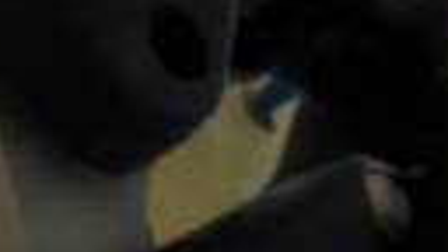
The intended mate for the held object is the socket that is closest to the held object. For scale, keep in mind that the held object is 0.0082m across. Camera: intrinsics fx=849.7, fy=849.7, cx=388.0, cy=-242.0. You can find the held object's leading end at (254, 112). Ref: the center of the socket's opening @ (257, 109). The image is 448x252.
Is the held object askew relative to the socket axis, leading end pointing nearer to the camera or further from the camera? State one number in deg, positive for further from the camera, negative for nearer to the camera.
-3
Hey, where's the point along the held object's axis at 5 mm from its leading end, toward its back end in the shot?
(274, 94)
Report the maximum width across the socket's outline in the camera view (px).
54 px
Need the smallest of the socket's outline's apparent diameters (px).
21 px
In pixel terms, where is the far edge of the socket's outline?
(265, 102)
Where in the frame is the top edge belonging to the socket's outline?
(242, 87)
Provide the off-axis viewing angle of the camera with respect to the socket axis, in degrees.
68°
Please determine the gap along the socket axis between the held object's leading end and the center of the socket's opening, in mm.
1.5 mm
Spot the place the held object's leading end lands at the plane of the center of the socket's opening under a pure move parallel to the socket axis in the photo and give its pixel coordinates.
(247, 117)
